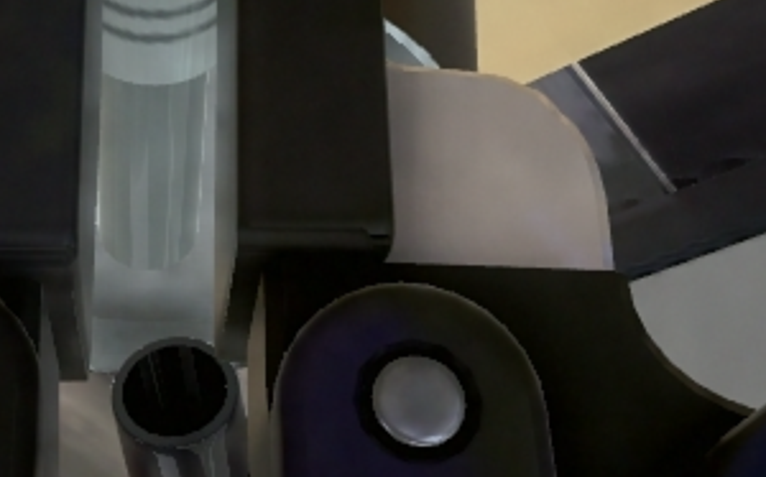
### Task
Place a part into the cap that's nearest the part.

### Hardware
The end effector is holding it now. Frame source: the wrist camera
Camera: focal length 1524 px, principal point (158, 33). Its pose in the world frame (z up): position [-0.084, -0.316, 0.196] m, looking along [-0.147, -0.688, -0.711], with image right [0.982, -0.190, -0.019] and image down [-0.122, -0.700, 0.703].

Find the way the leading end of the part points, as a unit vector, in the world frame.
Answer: [-0.21, -0.98, -0.05]
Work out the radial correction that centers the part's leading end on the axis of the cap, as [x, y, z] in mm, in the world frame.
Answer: [-0.2, 0.0, 2.9]
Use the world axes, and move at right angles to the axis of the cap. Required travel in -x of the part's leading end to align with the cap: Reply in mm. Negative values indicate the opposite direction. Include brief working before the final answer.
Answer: Move right ≈ -0.8 mm, along [0.98, -0.06, -0.19]
Move away from the camera ≈ -2.8 mm, along [-0.19, 0.00, -0.98]
x: -0.8 × 0.98 + -2.8 × -0.19 = -0.3 mm
Answer: 0.3
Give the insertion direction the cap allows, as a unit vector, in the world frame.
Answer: [-0.06, -1.00, 0.01]
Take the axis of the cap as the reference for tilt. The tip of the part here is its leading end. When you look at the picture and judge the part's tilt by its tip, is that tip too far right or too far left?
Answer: The tip is too far left.
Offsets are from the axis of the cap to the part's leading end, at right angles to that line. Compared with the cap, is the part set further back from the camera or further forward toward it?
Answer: Further back
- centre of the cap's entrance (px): (174, 389)
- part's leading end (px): (148, 227)
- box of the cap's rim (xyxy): [122, 344, 226, 436]
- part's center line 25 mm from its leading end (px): (152, 39)
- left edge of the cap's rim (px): (122, 401)
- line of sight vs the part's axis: 35°
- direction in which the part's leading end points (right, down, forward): [-0.02, 0.68, 0.74]
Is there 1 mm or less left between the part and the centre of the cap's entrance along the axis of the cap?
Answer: no
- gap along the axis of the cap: 21.7 mm
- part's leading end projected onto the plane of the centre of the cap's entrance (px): (176, 364)
